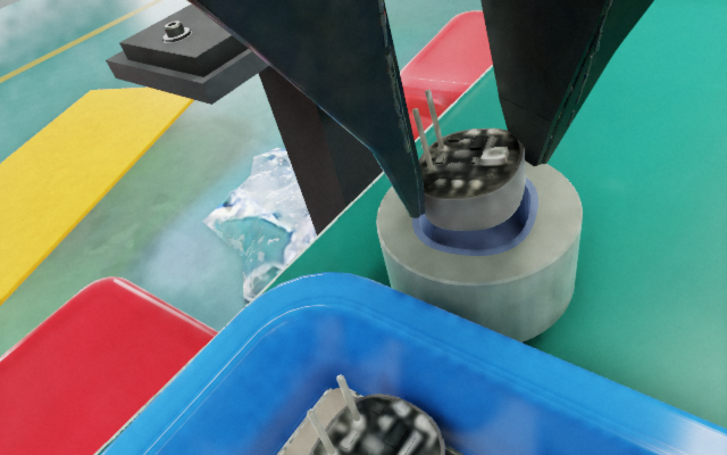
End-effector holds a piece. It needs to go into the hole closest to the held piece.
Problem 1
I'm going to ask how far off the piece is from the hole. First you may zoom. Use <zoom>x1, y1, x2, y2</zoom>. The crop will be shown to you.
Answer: <zoom>360, 70, 630, 340</zoom>
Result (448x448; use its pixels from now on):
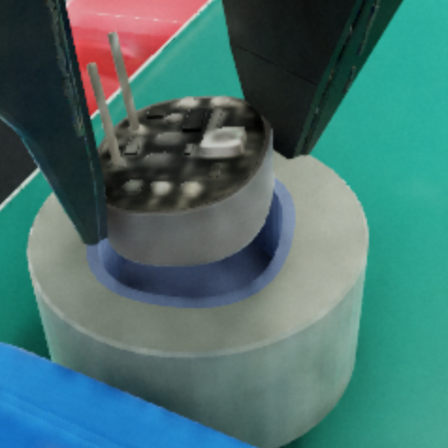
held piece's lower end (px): (189, 208)
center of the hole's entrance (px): (189, 227)
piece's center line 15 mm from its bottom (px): (170, 122)
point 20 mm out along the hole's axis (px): (181, 115)
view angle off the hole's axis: 48.6°
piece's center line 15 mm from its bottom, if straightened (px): (183, 122)
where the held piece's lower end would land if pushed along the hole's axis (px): (190, 229)
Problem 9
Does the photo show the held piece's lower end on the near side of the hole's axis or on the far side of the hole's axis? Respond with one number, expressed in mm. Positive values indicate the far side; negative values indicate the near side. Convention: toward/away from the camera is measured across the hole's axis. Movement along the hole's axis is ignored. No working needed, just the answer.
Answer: -0.6
